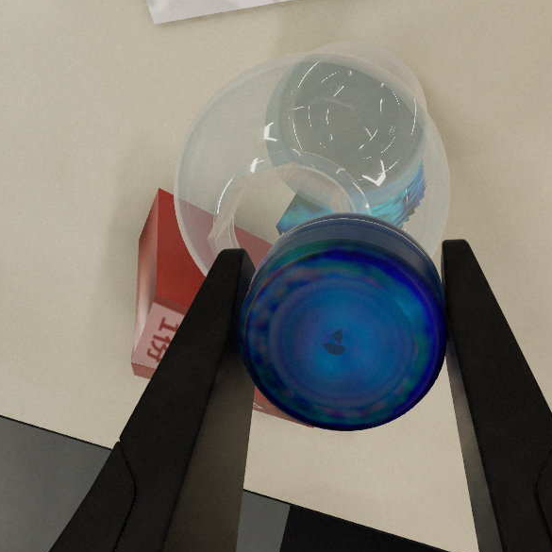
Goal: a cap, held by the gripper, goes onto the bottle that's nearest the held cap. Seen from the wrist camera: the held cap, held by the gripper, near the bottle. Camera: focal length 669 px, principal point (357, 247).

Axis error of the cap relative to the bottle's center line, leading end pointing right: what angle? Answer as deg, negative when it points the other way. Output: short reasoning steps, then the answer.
Leading end at (348, 302)
10 mm back along its center line: (343, 328)
If it were straight, that would be at (343, 328)
The difference has a component of 0.5 px right
At about 6.38 px/mm, that's 0.5 / 6.38 = 0.1 mm
Its back end leans asin(0.1 / 10) = 1° that way, so its leading end points left
So: -1

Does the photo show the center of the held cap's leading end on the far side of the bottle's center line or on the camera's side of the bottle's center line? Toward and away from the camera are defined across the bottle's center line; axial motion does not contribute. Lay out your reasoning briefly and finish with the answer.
Leading end at (348, 302), bottle at (281, 247)
Gap along the axis ≈ 12.3 mm
Pushed straight on, it lands at (353, 276)
Its miss has a component of 3.8 px away from the camera
Scale that way ≈ 4.99 px/mm
Offset = 3.8 / 4.99 = 0.8 mm
So: Far side
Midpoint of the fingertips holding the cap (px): (334, 257)
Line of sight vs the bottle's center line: 21 degrees
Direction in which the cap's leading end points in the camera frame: [0.06, -0.33, 0.94]
